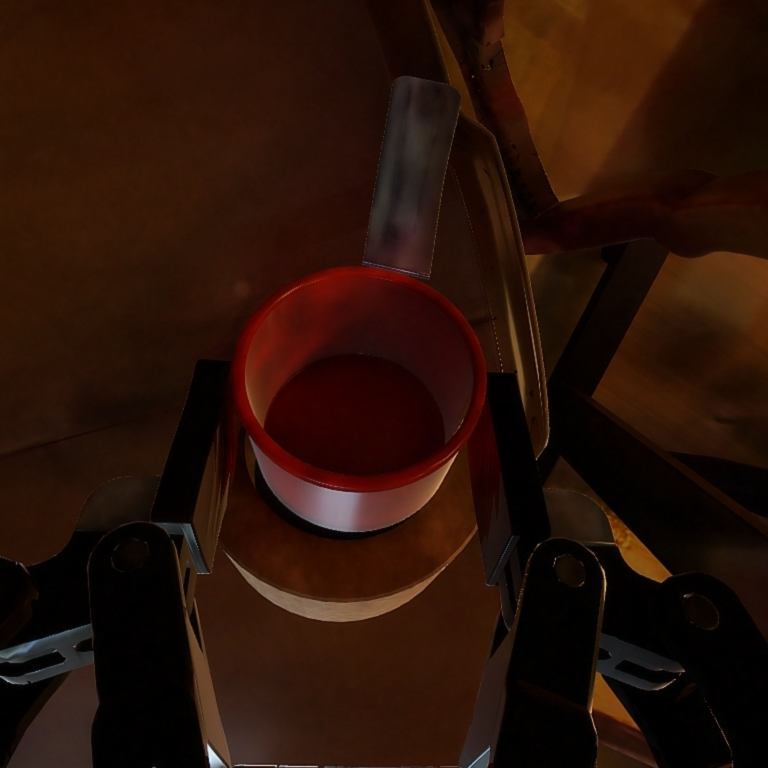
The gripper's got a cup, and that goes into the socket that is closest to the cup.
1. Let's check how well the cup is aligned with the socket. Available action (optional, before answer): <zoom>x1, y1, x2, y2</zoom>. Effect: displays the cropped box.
<zoom>120, 240, 550, 670</zoom>
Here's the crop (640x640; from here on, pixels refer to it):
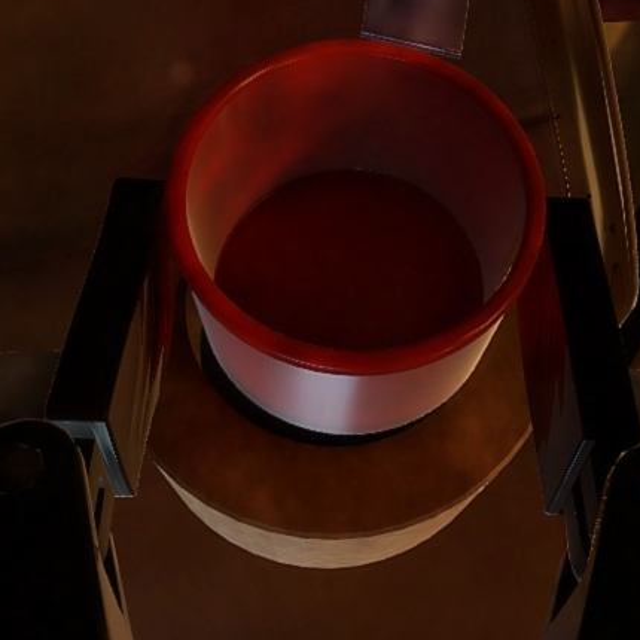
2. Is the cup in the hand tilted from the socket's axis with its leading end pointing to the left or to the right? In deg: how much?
0.4 degrees right
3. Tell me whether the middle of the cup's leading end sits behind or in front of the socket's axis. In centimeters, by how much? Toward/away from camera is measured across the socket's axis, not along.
0.1 cm behind
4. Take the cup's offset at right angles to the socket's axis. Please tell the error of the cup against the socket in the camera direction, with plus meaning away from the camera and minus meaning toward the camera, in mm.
+1 mm
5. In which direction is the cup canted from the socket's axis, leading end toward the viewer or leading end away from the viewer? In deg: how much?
0.9 degrees toward
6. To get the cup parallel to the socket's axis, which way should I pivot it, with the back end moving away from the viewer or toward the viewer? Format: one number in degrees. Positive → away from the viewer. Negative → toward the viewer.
-0.9
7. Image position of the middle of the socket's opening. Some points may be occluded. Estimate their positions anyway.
x=336, y=296
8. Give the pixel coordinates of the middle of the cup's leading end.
x=349, y=290
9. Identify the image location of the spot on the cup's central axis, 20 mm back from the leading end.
x=354, y=237
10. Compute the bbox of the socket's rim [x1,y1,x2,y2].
[185, 169, 483, 445]
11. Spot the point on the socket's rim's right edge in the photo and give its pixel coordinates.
x=483, y=309
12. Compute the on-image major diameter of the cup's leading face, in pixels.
291
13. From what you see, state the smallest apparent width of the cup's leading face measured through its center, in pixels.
267
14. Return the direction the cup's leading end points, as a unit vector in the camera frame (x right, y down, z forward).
[-0.08, 0.48, 0.88]
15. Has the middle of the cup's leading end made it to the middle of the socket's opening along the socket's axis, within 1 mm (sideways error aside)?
Yes
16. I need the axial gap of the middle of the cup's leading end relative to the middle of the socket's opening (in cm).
0.1
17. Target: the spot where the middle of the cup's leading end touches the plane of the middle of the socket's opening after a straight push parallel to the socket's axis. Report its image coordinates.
x=349, y=292
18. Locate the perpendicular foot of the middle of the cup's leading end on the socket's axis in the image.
x=337, y=294
